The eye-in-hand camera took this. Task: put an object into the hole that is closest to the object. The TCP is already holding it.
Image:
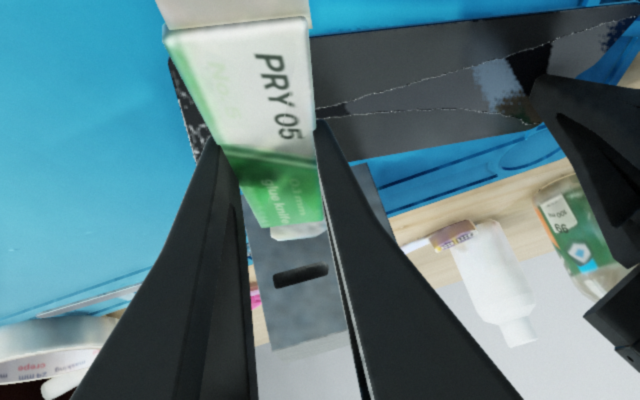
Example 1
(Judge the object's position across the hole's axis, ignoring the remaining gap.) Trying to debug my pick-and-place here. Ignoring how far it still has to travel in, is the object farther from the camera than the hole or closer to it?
Farther

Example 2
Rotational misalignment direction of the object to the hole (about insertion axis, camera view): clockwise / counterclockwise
clockwise

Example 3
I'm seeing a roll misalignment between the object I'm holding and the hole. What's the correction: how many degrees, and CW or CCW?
7° CCW

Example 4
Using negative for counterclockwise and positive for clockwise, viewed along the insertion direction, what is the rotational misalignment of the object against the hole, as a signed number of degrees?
+7°

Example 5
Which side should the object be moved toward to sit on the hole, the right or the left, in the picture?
left
